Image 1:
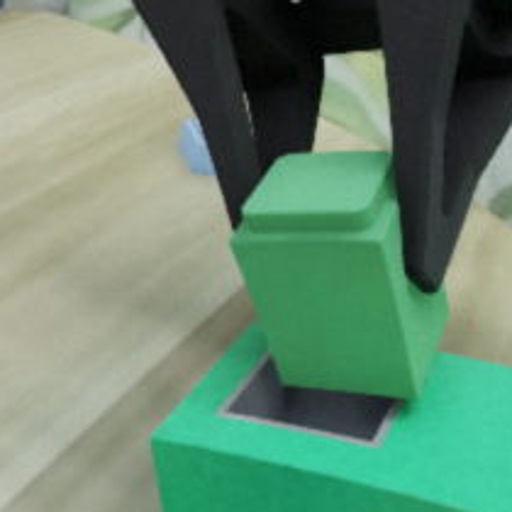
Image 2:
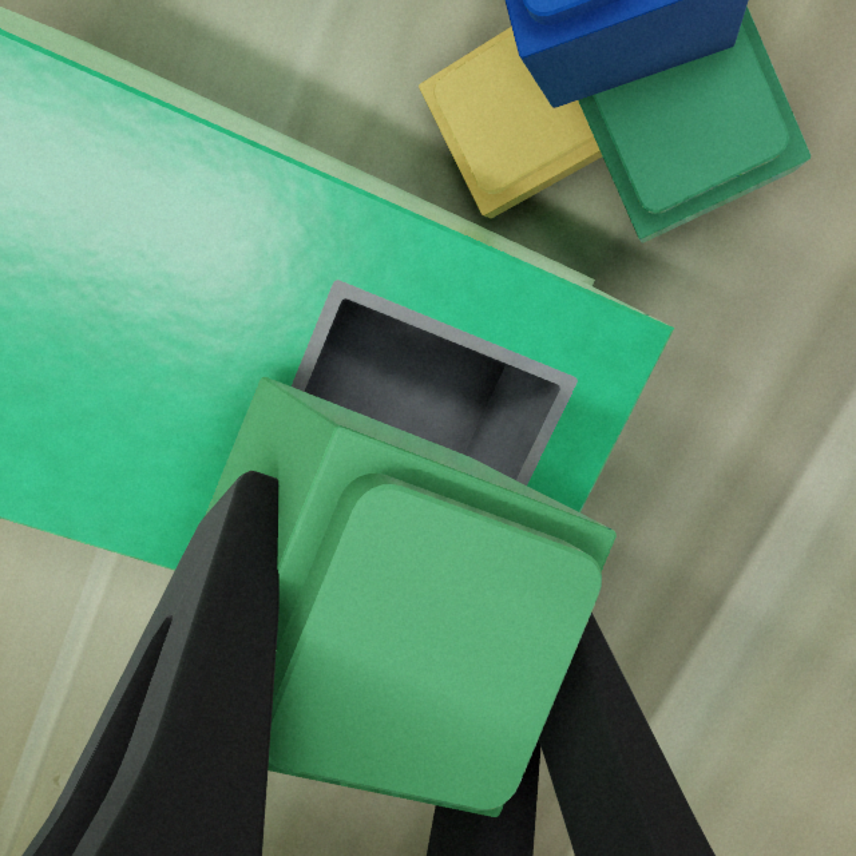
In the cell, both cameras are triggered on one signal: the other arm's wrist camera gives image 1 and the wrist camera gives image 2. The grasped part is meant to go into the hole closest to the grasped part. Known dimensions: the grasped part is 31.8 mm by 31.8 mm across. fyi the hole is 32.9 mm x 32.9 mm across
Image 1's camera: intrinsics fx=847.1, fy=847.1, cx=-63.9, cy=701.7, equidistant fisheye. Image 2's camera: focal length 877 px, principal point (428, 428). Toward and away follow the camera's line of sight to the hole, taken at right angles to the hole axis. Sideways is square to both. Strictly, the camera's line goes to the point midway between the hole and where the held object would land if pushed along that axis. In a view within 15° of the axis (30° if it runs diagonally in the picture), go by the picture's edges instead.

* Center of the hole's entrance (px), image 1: (321, 388)
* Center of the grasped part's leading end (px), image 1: (368, 349)
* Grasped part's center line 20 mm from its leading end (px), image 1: (348, 275)
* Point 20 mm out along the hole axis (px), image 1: (316, 306)
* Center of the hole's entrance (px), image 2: (408, 450)
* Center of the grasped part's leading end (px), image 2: (326, 526)
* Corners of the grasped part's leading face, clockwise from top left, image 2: (260, 374), (470, 456), (384, 663), (167, 604)
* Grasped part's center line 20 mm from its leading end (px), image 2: (368, 574)
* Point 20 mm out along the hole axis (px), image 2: (431, 508)
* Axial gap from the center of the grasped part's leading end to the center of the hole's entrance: 5.0 mm
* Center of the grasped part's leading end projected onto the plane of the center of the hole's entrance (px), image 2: (324, 511)
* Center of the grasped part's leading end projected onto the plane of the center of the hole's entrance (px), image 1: (369, 369)

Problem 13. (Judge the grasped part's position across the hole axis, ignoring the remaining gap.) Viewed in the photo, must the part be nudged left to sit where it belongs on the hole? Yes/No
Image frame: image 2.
No

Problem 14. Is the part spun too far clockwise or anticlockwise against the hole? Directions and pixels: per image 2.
clockwise

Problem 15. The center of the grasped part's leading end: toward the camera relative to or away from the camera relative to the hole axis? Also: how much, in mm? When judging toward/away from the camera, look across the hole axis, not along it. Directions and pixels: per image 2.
6.0 mm away

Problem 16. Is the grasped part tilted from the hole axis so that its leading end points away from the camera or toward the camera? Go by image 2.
Away

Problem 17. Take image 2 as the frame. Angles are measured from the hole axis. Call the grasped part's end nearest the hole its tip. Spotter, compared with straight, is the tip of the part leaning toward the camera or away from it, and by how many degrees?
Away from the camera, 6°
